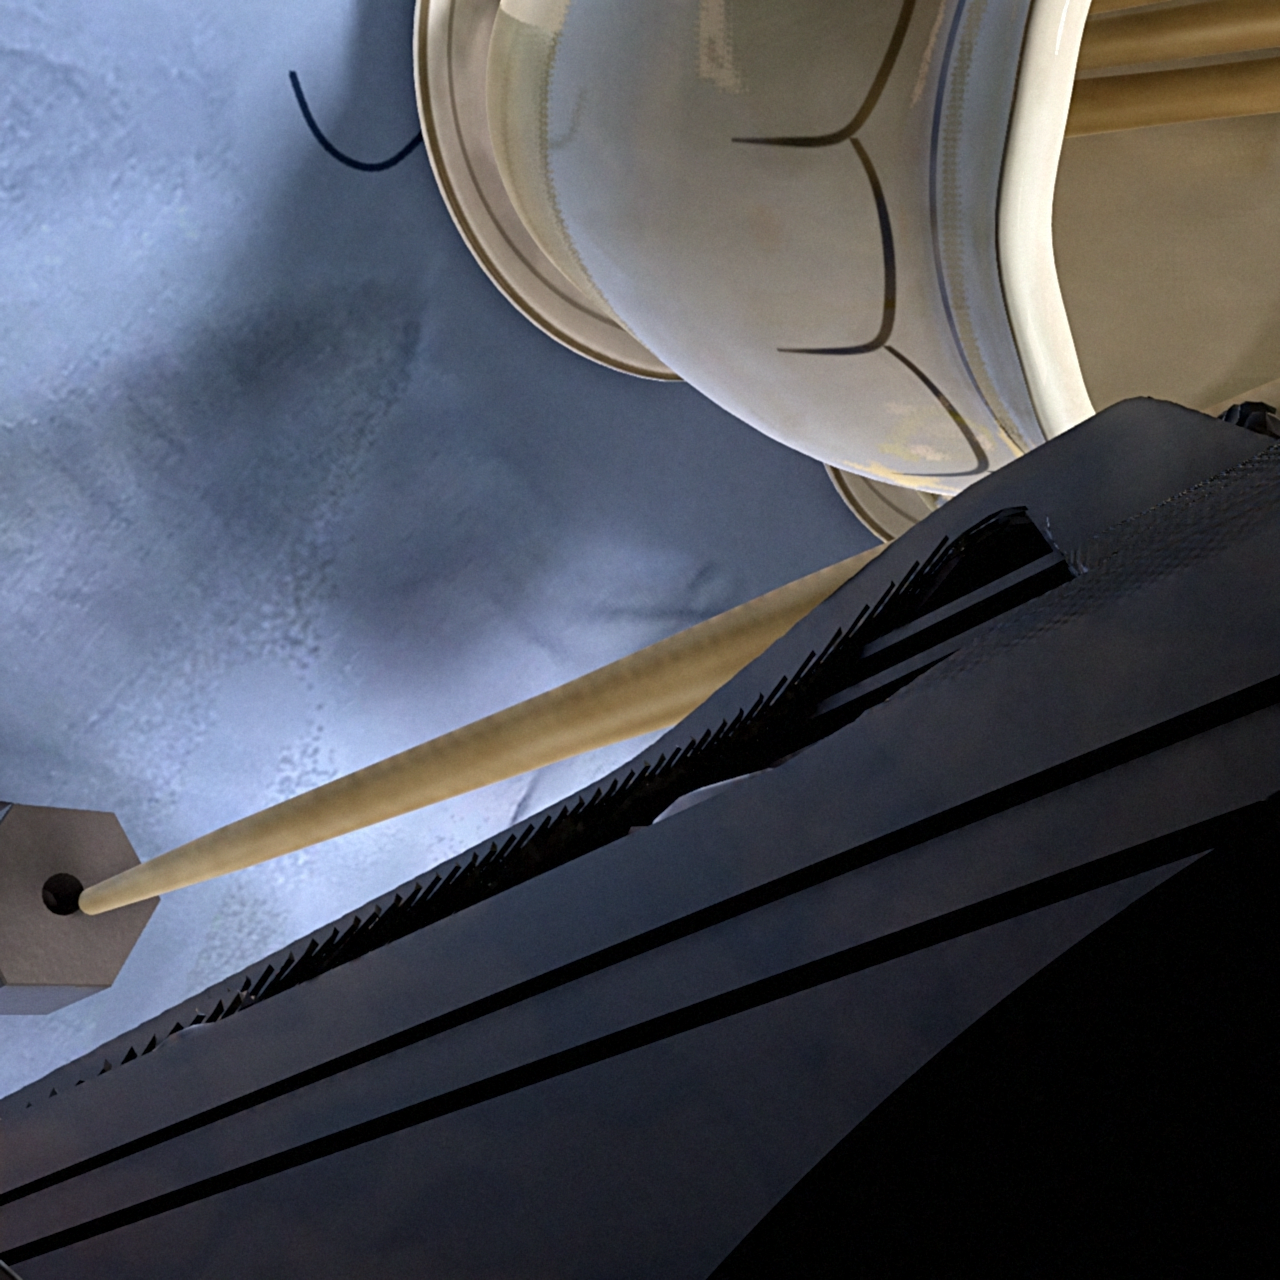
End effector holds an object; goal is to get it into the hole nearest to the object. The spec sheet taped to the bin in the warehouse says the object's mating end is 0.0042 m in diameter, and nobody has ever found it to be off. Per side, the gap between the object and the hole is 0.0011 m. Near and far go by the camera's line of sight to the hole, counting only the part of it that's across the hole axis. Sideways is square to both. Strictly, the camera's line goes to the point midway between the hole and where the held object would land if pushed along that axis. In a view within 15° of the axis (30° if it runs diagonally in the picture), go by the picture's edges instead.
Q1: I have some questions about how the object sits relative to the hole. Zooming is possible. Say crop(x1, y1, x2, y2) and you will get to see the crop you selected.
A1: crop(0, 820, 160, 980)
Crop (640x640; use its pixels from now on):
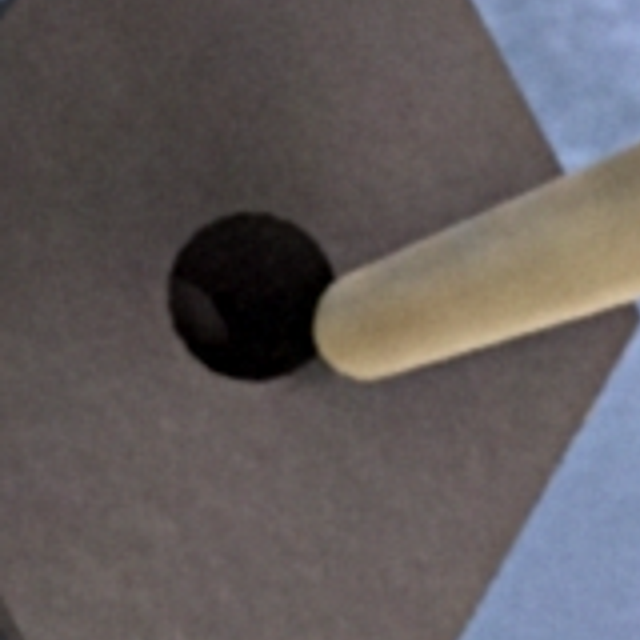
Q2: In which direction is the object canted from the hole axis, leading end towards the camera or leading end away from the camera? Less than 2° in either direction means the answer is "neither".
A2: away
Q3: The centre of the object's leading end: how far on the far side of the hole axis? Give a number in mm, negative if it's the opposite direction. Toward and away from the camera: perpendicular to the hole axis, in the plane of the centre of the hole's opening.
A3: 0
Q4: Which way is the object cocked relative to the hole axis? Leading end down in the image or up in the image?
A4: up
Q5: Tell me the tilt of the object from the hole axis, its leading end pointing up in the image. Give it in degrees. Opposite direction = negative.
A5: 2.8
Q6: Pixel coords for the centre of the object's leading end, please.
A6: (353, 330)
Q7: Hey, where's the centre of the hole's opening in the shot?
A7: (253, 296)
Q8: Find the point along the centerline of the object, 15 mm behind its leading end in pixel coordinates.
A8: (507, 271)
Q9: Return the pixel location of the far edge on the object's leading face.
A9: (400, 304)
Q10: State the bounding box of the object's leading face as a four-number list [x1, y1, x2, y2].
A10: [300, 277, 406, 383]
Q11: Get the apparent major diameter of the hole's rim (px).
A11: 174 px
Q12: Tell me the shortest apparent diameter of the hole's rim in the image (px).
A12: 167 px
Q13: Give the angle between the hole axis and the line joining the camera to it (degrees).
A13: 25.0°
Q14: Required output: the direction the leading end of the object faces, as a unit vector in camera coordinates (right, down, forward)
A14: [-0.63, 0.26, 0.73]
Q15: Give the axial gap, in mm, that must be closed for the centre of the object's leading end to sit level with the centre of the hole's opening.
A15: 6 mm
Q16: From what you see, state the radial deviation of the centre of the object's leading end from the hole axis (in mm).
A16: 3 mm
